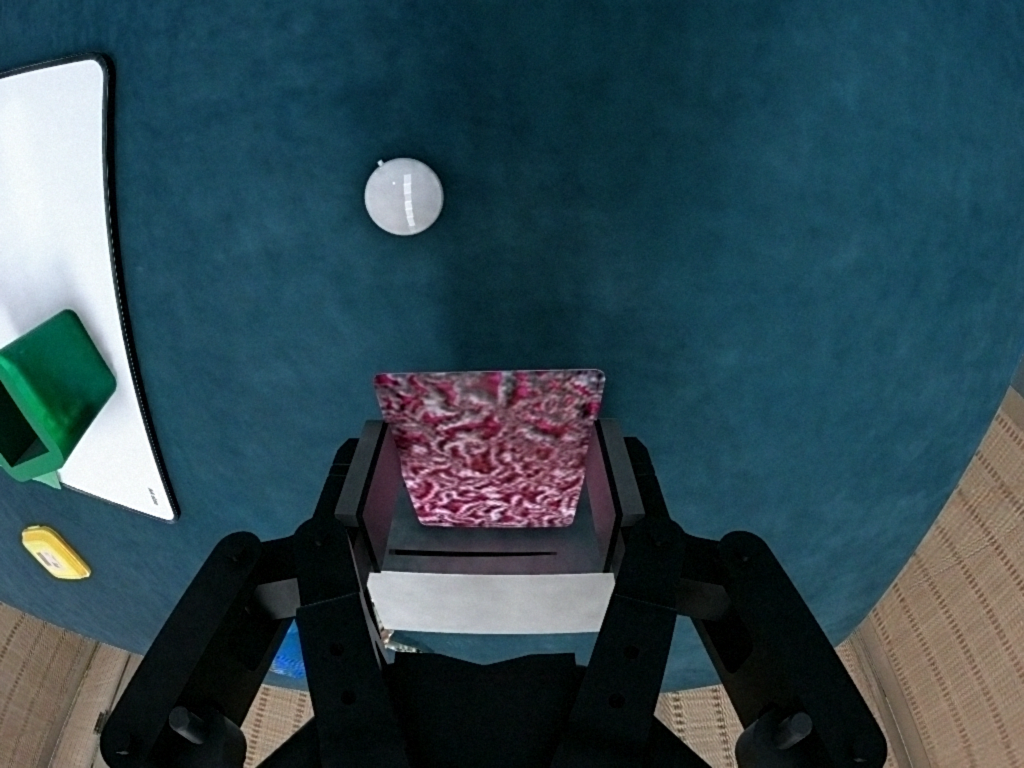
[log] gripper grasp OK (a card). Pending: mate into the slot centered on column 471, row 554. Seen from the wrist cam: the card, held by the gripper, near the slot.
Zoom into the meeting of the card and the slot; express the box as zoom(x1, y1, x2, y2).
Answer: zoom(330, 210, 760, 640)
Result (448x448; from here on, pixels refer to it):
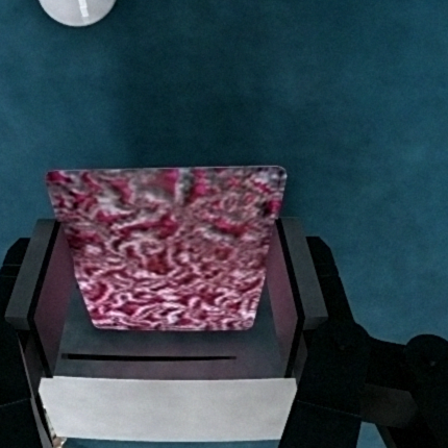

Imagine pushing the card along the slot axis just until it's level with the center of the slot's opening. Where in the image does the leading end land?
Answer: (173, 338)

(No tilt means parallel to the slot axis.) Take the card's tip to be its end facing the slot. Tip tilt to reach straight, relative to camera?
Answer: 15° toward the camera.

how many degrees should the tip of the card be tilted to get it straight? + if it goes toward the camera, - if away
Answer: +15°

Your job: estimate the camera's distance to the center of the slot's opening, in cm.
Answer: 18.6 cm

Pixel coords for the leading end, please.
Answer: (173, 330)

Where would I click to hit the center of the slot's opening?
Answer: (147, 358)

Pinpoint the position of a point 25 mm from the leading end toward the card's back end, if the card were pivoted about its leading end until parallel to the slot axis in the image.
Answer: (171, 281)

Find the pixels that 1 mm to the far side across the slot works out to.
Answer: 2.2

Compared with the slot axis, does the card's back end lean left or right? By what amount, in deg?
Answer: 1° left

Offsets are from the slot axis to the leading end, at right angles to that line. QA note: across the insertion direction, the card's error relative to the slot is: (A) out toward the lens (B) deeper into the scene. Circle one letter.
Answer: B

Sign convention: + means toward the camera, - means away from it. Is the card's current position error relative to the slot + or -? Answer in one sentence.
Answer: The error is -.

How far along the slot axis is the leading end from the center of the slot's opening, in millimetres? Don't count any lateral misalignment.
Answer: 5 mm

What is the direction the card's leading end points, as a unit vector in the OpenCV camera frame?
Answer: [0.00, 0.66, 0.75]

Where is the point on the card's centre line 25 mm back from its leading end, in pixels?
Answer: (171, 297)

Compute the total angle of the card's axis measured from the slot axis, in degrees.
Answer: 15
